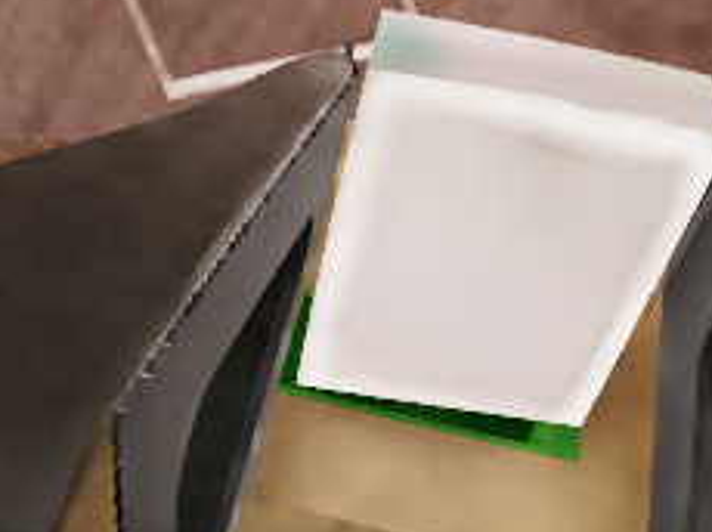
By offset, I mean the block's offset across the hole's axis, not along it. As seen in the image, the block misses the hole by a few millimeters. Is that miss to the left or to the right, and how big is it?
To the right, 3 mm

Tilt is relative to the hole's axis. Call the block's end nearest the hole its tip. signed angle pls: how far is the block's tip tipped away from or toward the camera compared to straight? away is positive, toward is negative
+3.1°

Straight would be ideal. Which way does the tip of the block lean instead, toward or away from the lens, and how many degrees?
Away from the lens, 3.1°

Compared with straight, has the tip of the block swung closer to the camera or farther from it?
farther

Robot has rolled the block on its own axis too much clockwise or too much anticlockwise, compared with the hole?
anticlockwise

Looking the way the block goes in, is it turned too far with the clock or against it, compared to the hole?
Against it
